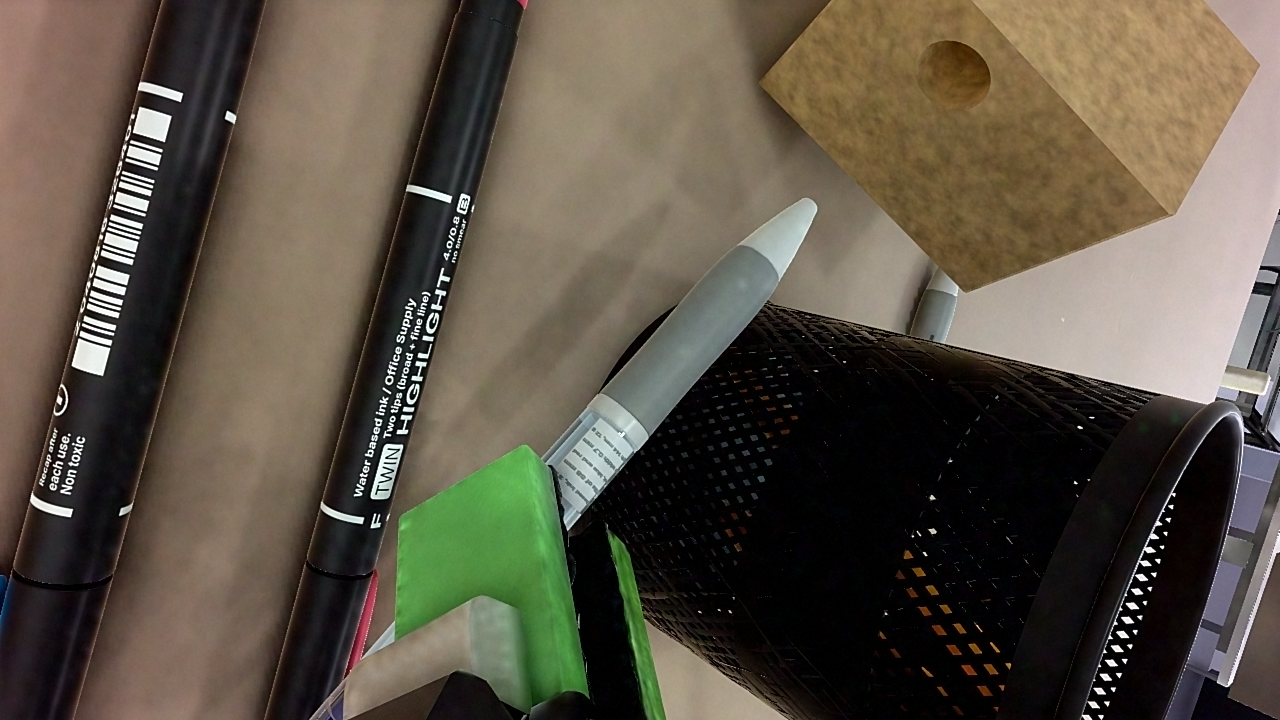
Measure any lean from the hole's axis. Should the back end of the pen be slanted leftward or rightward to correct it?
It should be slanted rightward.
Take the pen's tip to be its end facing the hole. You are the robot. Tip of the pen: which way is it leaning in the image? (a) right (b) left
a
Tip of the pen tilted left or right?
Right
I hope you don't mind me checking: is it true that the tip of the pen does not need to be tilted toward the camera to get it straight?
Yes
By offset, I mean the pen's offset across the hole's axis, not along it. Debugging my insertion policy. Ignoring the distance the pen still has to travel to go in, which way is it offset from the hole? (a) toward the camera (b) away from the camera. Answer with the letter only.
b
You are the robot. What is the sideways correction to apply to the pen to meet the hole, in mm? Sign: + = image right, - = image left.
+5.0 mm
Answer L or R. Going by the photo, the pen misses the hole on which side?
L
